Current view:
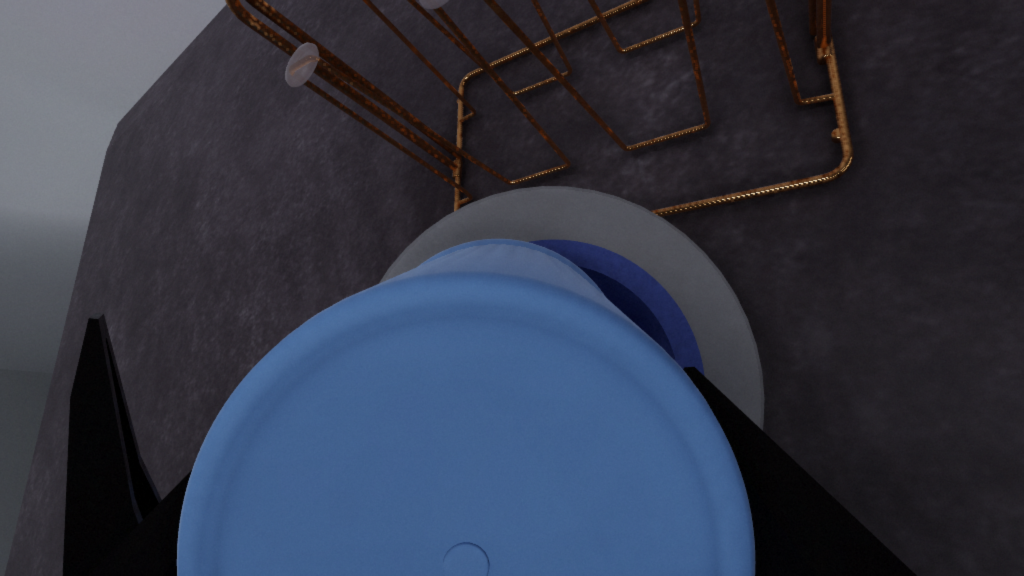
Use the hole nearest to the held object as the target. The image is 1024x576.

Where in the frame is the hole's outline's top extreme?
(555, 263)
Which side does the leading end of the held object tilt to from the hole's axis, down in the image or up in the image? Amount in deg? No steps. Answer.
11 degrees up
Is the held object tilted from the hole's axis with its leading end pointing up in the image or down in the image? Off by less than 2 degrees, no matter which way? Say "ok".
up
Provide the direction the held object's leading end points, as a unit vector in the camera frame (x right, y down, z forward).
[0.00, -0.01, 1.00]
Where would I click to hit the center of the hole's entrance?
(557, 383)
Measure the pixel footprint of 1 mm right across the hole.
3.0
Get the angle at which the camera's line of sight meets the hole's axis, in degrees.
7
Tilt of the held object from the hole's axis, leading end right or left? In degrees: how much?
1 degree right
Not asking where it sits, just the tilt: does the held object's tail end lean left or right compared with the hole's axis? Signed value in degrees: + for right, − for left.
-1
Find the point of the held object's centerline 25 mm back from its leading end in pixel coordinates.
(495, 383)
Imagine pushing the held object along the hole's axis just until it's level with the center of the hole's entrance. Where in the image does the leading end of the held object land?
(498, 366)
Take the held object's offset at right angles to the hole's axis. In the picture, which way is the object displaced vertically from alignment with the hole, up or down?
Up
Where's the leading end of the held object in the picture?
(498, 366)
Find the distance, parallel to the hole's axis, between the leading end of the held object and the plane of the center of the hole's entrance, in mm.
Unclear when looking along the axis: roughly 4 to 21 mm. A look from the side would settle it.
